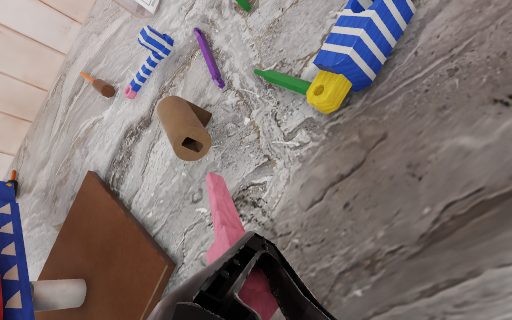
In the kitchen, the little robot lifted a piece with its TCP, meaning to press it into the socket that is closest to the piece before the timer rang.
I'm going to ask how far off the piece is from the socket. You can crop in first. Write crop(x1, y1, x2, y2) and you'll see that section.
crop(140, 130, 260, 250)
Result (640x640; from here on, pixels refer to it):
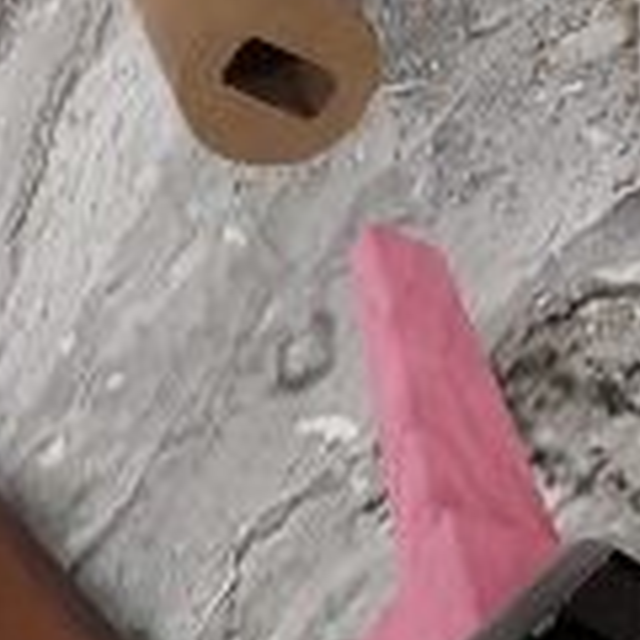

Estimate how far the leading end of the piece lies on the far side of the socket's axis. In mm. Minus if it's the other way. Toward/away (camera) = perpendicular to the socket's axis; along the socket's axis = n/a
7.1

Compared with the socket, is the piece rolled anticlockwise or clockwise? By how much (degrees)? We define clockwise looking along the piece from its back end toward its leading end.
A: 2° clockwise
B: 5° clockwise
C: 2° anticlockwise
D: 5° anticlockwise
D

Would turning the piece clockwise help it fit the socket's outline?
Yes.

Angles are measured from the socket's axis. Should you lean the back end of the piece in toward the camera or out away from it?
away

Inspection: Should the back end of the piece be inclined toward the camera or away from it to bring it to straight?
The back end should be inclined 10° away from the camera.
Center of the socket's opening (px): (281, 79)
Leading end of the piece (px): (395, 254)
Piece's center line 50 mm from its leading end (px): (478, 536)
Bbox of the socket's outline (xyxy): [217, 33, 344, 123]
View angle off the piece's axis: 30°
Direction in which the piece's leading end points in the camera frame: [-0.26, -0.43, 0.86]
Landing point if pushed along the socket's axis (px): (314, 116)
